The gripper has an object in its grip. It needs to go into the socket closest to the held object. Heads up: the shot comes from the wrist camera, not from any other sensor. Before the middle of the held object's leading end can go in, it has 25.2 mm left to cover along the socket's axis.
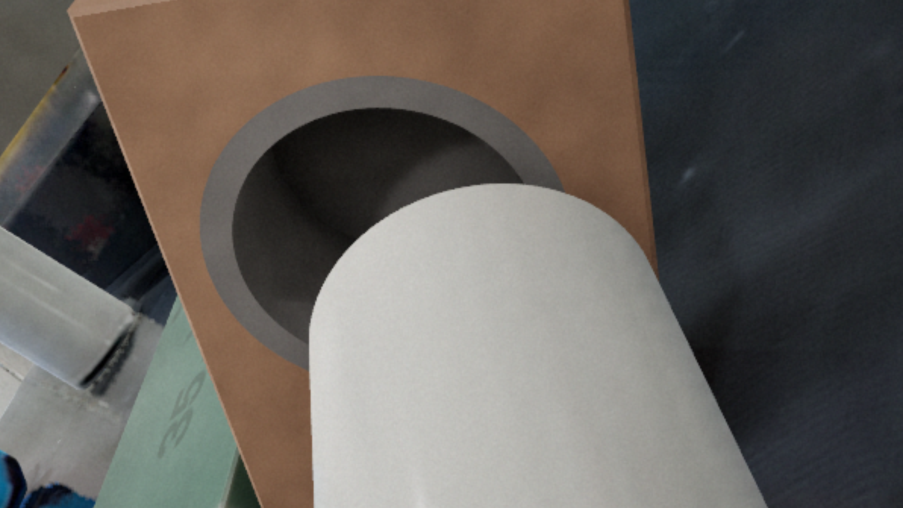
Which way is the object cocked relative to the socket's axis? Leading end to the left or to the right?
Left

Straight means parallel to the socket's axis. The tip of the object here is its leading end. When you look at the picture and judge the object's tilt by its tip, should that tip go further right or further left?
The tip should go further right.

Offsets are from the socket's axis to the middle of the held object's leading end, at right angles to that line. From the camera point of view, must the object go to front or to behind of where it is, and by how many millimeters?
To behind, 5.1 mm

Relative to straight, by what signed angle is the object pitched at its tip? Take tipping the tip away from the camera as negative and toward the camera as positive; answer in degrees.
-2°

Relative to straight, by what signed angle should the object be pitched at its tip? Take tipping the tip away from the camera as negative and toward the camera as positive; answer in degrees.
+2°

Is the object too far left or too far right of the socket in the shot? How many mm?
Right, 14.0 mm

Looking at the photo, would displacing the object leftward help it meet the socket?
Yes

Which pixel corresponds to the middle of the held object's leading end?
(485, 333)

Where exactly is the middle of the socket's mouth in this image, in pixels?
(386, 246)

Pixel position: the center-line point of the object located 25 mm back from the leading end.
(520, 474)

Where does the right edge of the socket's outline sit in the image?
(540, 257)

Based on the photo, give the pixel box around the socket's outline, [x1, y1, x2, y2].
[232, 108, 540, 365]

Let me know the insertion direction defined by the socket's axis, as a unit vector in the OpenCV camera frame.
[0.03, -0.56, 0.83]

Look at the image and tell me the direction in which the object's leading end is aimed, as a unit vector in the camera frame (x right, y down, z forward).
[-0.12, -0.54, 0.84]
